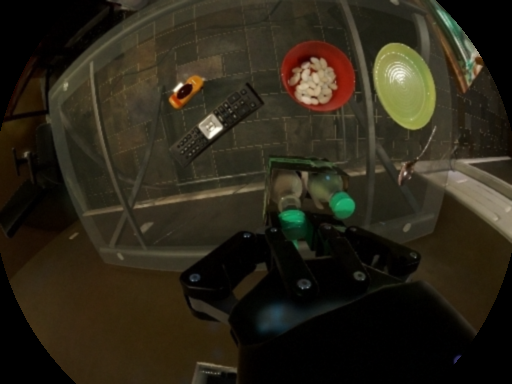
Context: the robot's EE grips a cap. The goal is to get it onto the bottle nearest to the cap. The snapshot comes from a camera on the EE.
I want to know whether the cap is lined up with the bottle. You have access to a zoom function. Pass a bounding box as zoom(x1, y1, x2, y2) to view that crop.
zoom(230, 170, 330, 270)
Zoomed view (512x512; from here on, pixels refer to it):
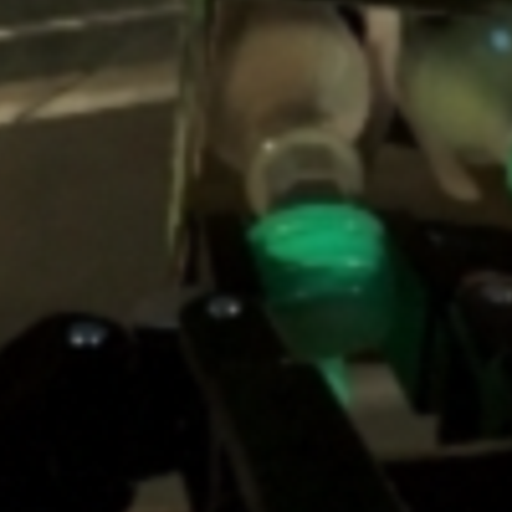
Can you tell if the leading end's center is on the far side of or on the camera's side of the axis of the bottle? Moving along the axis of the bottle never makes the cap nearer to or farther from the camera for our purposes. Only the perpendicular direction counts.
camera's side
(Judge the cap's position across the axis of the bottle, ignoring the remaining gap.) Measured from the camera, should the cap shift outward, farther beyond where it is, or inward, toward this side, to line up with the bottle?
Outward
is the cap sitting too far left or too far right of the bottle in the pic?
too far left
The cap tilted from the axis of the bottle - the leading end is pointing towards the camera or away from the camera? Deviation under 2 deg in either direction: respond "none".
towards
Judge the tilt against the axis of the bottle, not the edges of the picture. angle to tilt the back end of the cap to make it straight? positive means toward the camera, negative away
+27°
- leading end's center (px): [310, 244]
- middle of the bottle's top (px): [312, 214]
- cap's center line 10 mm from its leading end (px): [317, 295]
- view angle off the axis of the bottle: 30 deg
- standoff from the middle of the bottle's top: 28.4 mm
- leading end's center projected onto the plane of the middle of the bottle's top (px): [294, 170]
